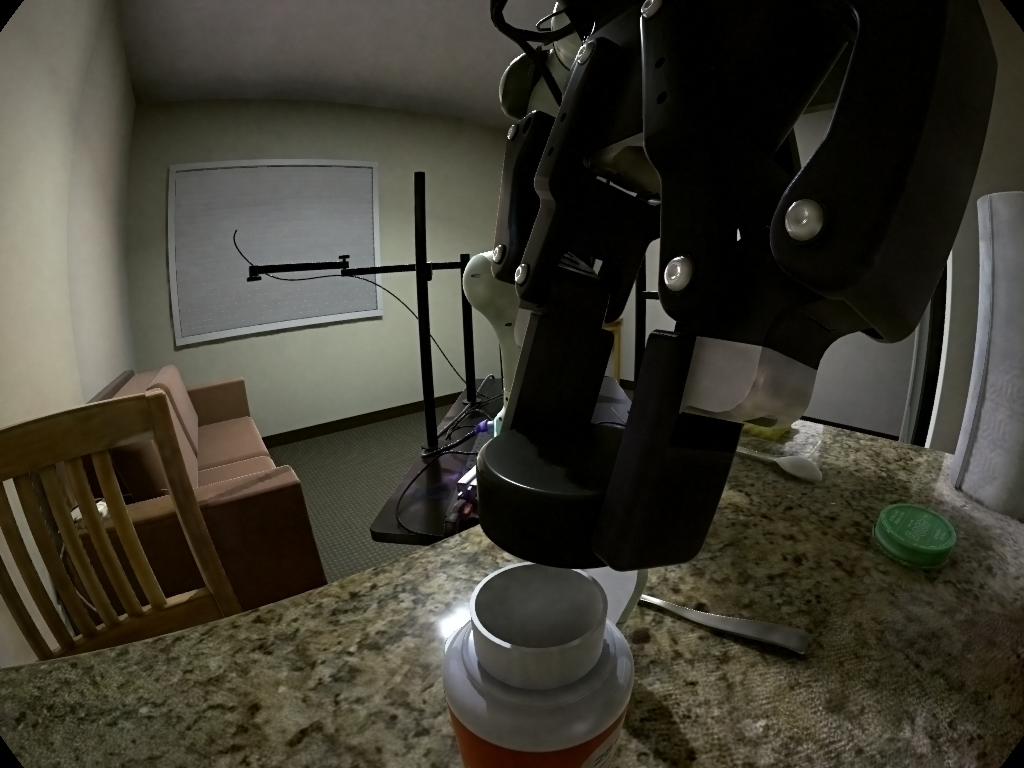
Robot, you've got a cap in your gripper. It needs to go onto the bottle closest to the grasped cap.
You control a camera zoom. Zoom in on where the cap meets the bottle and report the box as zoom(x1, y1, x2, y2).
zoom(390, 390, 690, 690)
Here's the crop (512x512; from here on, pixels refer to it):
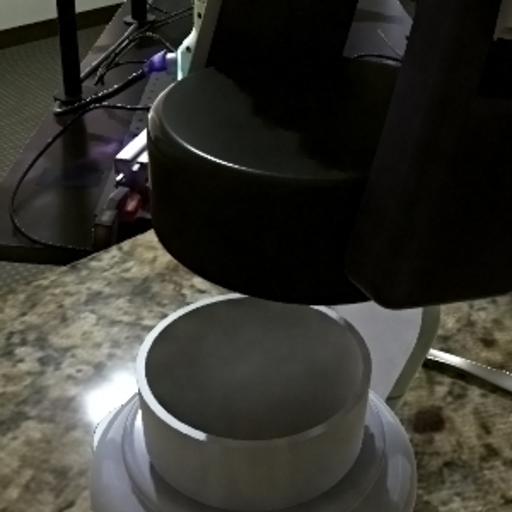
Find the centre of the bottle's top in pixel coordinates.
(253, 361)
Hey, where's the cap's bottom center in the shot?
(312, 210)
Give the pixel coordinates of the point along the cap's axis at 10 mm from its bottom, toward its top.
(316, 138)
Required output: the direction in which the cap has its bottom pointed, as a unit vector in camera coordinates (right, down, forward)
[0.01, 0.97, 0.23]
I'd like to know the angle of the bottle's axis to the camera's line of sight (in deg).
47°
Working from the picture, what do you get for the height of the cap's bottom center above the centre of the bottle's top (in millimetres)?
22 mm
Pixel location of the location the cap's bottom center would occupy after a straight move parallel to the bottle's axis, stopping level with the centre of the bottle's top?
(306, 340)
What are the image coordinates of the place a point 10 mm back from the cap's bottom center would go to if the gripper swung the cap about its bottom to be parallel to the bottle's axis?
(314, 138)
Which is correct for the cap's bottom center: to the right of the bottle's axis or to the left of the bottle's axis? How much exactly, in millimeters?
Right, 7 mm
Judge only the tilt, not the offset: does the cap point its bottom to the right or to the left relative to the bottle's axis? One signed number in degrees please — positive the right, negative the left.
-1
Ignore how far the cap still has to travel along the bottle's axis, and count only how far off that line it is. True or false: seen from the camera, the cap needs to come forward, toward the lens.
True
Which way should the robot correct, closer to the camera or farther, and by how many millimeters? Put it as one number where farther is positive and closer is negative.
-4 mm
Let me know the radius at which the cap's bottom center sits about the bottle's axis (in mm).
8 mm
